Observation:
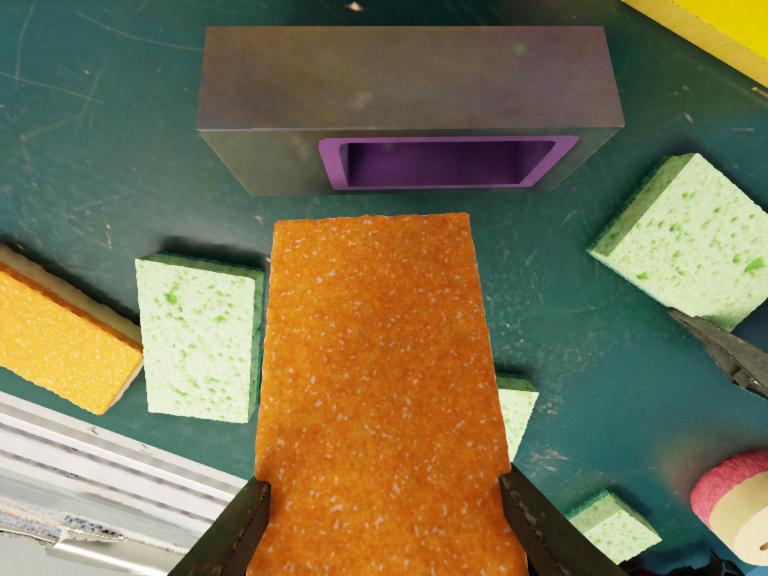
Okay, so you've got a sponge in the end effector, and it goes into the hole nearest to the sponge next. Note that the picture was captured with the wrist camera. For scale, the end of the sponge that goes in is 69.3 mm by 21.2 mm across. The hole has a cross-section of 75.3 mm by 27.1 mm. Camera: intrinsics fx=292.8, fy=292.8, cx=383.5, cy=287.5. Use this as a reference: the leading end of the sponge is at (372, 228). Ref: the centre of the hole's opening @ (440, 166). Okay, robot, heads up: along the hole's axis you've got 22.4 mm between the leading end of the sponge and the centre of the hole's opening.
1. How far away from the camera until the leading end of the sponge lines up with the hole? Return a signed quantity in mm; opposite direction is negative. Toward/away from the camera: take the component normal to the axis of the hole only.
-2.2
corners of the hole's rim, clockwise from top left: (337, 143), (559, 140), (520, 183), (346, 186)

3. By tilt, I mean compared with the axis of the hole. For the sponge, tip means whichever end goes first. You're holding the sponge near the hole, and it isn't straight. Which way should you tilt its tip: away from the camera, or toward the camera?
toward

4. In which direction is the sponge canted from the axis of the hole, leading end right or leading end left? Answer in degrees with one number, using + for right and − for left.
-2

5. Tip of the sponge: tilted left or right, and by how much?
Left by 2°
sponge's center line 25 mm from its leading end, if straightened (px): (374, 292)
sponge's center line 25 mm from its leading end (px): (375, 290)
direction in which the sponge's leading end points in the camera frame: [-0.05, -0.94, 0.33]
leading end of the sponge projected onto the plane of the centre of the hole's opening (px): (371, 175)

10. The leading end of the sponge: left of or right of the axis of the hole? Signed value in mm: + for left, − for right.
27.2

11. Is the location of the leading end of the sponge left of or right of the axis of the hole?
left
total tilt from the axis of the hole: 8°
